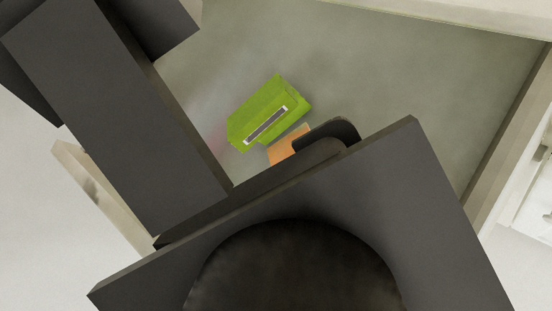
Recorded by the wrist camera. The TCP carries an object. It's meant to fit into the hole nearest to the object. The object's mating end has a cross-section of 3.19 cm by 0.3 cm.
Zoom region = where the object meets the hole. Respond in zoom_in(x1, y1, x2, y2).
zoom_in(220, 60, 340, 180)
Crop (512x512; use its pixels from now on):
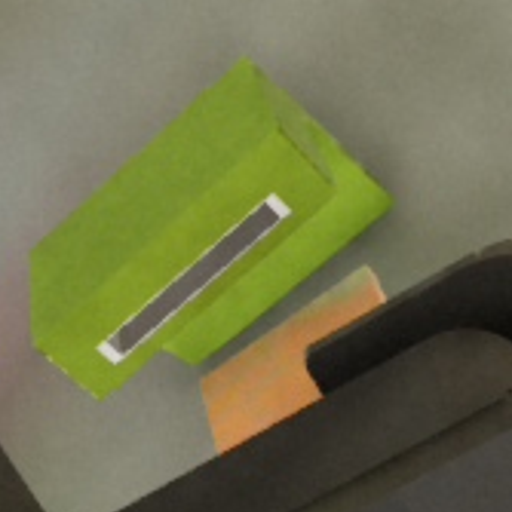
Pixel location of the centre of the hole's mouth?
(192, 280)
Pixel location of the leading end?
(285, 328)
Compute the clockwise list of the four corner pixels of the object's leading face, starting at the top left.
(198, 381), (364, 262), (375, 274), (209, 391)
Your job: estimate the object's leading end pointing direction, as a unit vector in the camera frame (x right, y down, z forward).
[-0.19, -0.66, 0.73]
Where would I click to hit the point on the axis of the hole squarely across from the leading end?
(194, 290)
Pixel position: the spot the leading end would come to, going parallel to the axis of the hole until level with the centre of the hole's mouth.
(281, 318)
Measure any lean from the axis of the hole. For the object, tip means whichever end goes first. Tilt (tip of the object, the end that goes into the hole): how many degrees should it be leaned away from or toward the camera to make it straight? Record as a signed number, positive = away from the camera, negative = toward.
10°
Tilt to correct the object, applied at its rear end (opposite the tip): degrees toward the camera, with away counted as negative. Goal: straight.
10°
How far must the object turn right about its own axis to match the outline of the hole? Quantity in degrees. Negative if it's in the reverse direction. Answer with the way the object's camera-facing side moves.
-3
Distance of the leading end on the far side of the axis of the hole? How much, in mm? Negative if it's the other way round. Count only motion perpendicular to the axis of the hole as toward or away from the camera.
11.0
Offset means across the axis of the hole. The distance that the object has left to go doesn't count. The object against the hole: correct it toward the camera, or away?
toward the camera
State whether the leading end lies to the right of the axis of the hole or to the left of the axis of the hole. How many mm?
11.2 mm right
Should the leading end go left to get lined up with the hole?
yes
